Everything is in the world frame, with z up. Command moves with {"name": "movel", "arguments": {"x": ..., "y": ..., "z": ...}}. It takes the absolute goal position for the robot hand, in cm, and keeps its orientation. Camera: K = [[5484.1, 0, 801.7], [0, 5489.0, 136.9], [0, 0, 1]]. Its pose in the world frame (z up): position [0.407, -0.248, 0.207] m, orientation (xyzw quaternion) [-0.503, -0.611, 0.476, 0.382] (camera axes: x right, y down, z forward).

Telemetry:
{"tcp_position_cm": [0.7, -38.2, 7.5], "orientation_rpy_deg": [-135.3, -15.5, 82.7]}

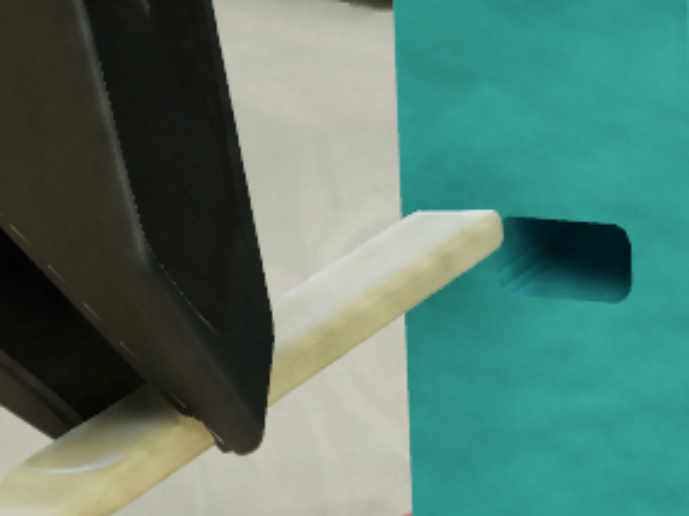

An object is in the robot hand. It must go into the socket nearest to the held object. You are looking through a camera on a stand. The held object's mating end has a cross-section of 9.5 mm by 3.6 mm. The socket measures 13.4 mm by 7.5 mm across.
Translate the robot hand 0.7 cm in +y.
{"name": "movel", "arguments": {"x": 0.7, "y": -37.5, "z": 7.5}}

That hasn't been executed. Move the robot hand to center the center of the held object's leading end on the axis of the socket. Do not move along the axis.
{"name": "movel", "arguments": {"x": 0.8, "y": -37.6, "z": 7.0}}
